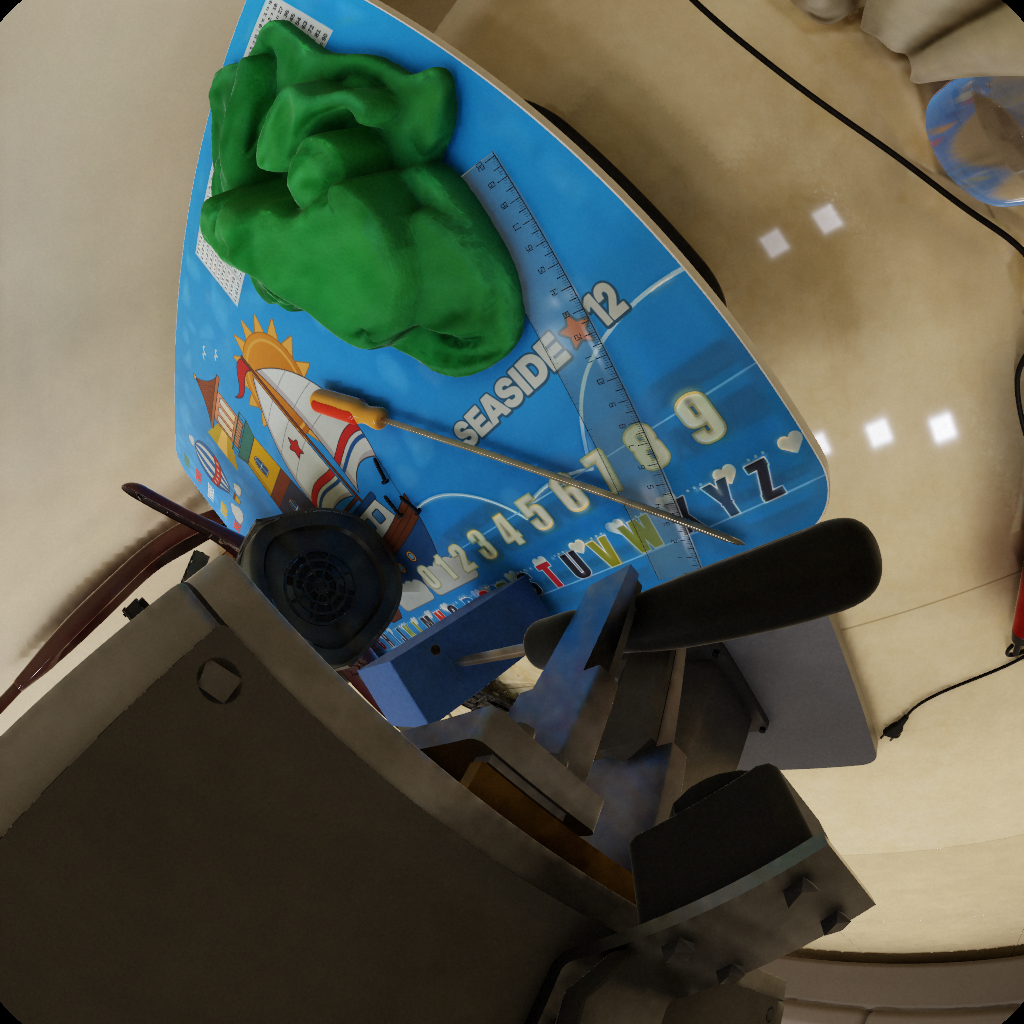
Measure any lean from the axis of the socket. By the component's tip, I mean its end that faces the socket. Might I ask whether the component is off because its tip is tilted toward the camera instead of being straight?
No
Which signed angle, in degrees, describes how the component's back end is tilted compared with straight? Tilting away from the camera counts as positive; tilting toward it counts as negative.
-2°
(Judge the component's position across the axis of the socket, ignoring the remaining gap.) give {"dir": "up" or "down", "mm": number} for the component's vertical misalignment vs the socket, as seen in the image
{"dir": "down", "mm": 8.6}
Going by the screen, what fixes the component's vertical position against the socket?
Bring it higher
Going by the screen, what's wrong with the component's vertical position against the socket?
It's low
